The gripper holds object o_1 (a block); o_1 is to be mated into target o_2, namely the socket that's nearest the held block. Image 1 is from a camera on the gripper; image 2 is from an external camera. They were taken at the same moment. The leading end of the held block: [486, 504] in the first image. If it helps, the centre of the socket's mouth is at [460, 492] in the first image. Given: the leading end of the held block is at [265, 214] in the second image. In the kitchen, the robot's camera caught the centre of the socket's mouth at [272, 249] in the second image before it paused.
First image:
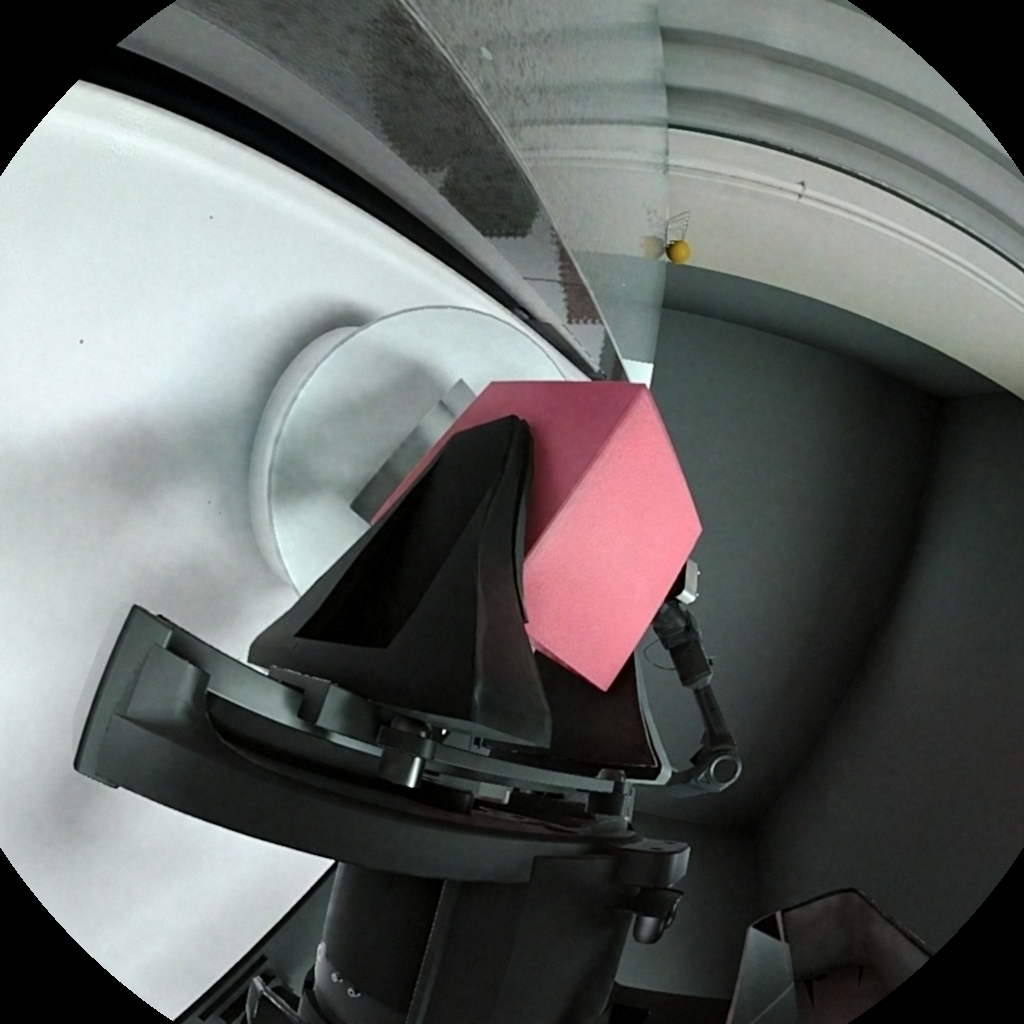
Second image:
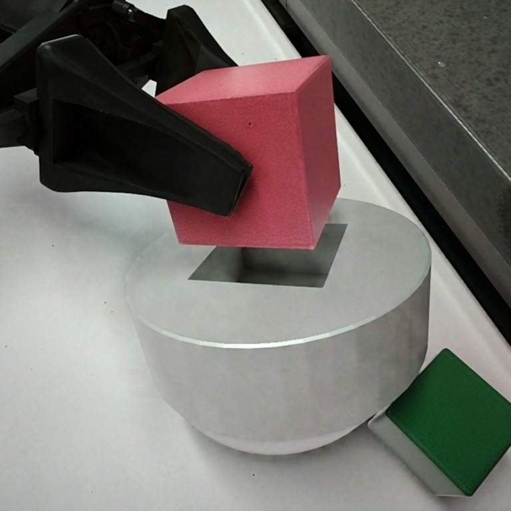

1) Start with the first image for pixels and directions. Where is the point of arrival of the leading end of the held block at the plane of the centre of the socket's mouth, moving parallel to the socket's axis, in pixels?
[459, 495]
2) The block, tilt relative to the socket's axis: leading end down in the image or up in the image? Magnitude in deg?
1° up
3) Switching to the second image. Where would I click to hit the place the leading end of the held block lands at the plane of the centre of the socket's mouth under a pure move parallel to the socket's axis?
[270, 250]
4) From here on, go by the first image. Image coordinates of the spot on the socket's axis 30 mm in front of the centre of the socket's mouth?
[505, 506]
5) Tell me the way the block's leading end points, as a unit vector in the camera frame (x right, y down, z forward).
[-0.63, -0.22, 0.75]
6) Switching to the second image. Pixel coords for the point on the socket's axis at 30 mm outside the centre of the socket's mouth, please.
[264, 190]
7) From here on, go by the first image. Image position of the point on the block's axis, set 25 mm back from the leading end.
[534, 521]
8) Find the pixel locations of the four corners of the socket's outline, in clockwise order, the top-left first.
[460, 377], [547, 482], [462, 598], [348, 506]
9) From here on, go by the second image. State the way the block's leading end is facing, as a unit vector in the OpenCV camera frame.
[0.16, 0.84, 0.51]
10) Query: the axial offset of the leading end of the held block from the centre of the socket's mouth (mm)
19
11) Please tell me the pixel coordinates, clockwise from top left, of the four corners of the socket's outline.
[236, 222], [348, 223], [323, 288], [186, 279]
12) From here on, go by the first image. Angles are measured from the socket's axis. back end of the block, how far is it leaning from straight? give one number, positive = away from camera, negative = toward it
+4°
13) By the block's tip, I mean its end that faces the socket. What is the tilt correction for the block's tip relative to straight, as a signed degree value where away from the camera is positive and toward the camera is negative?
+4°
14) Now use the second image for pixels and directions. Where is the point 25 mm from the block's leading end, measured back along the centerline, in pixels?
[256, 162]
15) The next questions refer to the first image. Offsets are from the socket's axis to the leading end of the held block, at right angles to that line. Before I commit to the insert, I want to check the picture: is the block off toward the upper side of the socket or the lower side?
It's off toward the lower side in the picture.
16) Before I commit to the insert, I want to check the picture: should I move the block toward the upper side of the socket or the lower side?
Move it toward the upper side in the picture.
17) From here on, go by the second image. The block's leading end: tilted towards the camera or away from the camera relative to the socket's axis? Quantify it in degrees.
4° away
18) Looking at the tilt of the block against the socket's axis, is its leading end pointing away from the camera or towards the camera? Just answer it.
Away
